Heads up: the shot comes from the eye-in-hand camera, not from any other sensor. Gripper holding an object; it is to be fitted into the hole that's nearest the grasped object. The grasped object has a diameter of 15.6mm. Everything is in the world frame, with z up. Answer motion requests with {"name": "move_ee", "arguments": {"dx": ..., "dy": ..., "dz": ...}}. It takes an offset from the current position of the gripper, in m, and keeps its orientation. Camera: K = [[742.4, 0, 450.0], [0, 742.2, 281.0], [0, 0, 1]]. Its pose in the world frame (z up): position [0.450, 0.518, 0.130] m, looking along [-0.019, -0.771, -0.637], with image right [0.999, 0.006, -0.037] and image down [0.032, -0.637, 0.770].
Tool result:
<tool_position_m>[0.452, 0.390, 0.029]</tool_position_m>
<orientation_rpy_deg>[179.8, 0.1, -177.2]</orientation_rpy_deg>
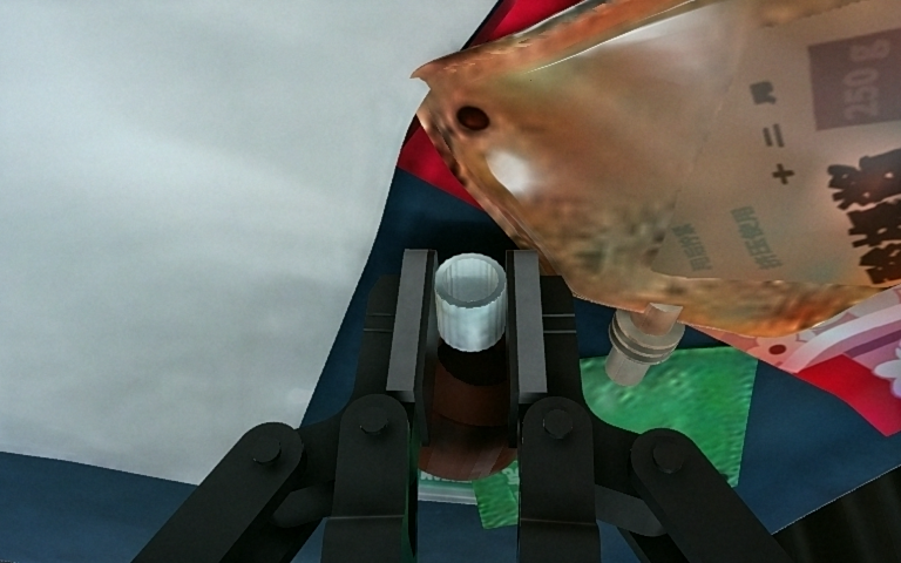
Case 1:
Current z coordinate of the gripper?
0.029 m
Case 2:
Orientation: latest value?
[179.8, 0.1, -177.2]
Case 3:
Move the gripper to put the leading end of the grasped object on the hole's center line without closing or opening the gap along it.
{"name": "move_ee", "arguments": {"dx": 0.003, "dy": 0.000, "dz": 0.002}}
